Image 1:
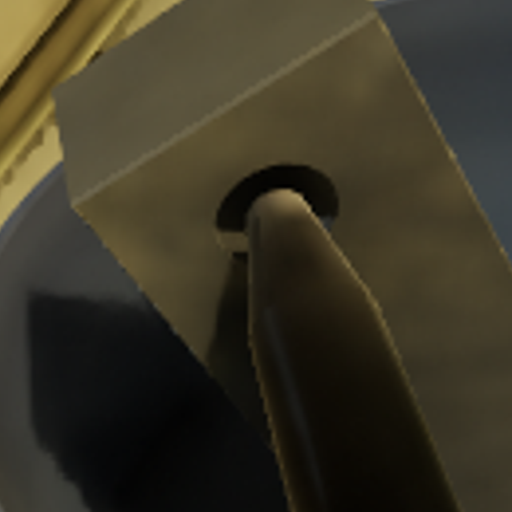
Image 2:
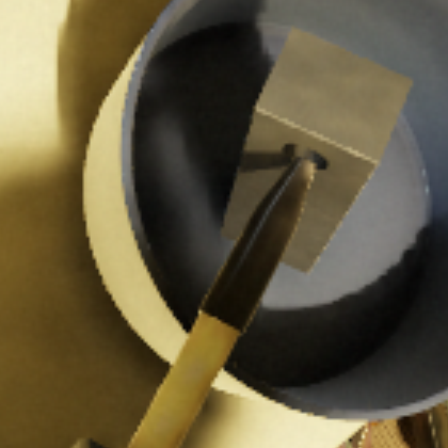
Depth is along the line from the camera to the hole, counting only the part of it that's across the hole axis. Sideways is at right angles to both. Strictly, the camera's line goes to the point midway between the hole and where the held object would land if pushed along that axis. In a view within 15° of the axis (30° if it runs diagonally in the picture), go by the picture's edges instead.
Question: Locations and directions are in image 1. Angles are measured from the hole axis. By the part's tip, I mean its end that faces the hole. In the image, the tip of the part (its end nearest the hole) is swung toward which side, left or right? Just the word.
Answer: right
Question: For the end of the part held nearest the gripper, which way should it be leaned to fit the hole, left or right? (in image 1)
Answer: right
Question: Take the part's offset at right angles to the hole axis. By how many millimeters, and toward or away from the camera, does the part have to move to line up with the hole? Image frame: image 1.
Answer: 2 mm away from the camera.
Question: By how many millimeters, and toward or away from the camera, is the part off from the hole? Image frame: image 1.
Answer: 2 mm toward the camera.
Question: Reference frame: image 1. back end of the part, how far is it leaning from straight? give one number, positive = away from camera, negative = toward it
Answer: +7°
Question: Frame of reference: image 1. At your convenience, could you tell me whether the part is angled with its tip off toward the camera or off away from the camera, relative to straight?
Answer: Toward
